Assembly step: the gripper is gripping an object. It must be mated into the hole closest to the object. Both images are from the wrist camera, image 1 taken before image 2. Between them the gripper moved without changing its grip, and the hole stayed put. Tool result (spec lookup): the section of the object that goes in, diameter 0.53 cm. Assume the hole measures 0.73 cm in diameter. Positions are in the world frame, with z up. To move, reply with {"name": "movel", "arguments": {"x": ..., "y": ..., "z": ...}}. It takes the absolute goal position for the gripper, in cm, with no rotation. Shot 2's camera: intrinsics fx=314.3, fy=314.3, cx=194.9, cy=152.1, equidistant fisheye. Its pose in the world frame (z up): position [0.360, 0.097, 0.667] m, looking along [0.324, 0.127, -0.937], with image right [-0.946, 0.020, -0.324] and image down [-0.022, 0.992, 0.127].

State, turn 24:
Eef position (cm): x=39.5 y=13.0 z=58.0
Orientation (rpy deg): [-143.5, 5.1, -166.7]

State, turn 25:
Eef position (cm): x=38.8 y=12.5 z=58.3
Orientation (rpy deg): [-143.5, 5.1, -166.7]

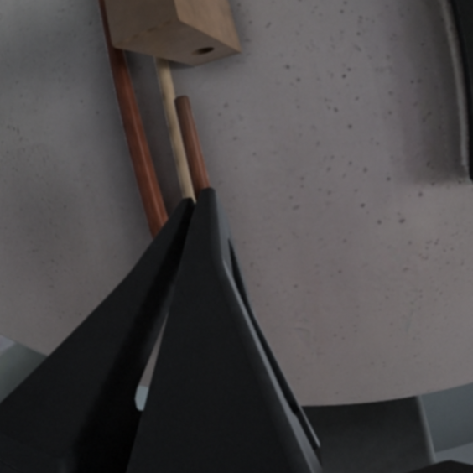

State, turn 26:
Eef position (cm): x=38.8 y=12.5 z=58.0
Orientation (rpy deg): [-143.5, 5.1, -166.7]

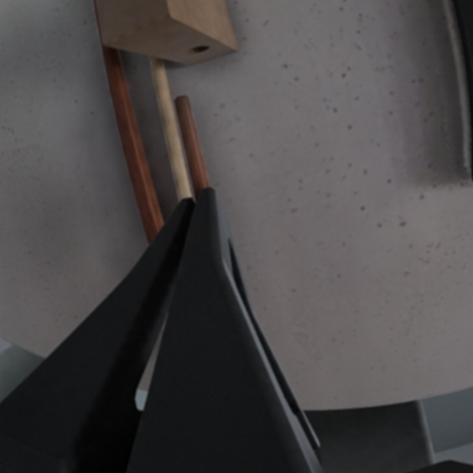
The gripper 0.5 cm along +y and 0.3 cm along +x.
{"name": "movel", "arguments": {"x": 39.1, "y": 13.0, "z": 58.0}}
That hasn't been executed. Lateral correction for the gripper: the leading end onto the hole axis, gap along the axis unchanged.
{"name": "movel", "arguments": {"x": 38.0, "y": 12.3, "z": 57.9}}
